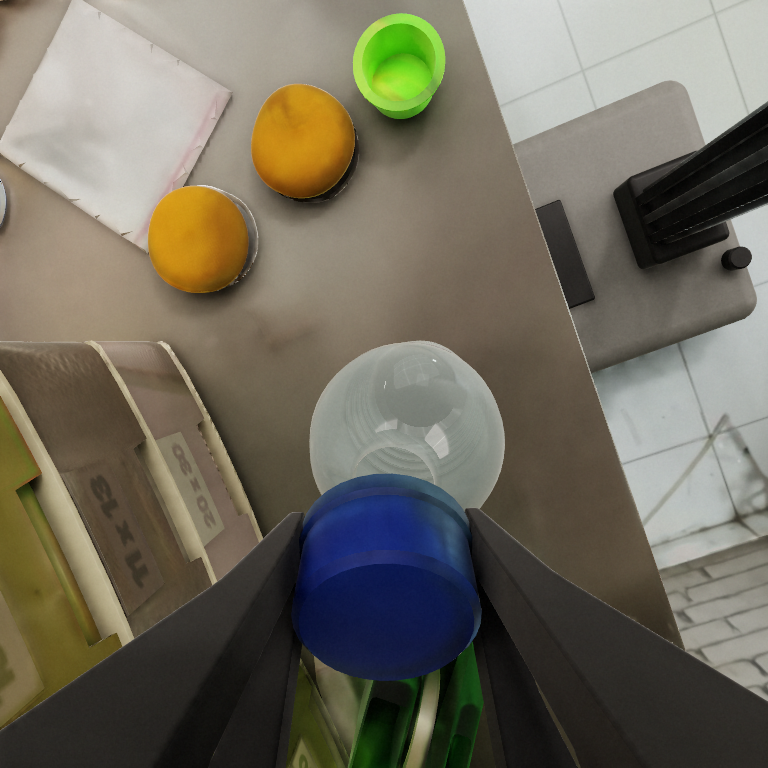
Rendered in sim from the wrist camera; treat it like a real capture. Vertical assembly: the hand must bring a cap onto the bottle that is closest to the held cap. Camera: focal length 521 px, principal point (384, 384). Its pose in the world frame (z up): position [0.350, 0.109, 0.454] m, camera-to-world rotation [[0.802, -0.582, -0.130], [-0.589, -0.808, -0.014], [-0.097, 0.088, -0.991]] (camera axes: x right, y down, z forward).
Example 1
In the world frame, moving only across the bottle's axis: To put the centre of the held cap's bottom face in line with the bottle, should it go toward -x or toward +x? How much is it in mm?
4.6 mm -x
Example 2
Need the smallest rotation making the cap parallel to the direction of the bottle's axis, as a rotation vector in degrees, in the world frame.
[-22, 9, 0]
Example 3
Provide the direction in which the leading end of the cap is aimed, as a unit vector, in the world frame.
[0.16, 0.37, -0.92]
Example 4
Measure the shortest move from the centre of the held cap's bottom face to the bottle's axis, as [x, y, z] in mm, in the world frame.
[-4.6, -1.5, 0.0]
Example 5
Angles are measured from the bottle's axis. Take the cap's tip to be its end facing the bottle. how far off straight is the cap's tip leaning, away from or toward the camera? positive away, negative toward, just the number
-21.1°
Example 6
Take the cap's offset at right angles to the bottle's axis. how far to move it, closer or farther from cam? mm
farther, 4.5 mm
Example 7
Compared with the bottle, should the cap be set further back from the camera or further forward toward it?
Further back
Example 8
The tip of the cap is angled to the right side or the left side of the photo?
It is angled to the left side.
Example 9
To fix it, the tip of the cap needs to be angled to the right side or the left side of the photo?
It needs to be angled to the right side.
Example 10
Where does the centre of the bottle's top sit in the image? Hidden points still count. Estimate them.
(392, 488)
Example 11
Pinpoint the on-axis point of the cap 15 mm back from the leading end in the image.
(386, 602)
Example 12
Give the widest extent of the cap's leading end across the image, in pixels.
170
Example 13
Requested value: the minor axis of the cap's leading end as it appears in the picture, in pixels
126
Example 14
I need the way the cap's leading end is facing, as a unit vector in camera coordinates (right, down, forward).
[0.00, -0.47, 0.88]
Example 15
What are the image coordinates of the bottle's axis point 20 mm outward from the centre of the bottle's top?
(386, 510)
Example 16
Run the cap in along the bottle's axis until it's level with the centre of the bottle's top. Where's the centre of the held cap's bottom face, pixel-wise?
(401, 476)
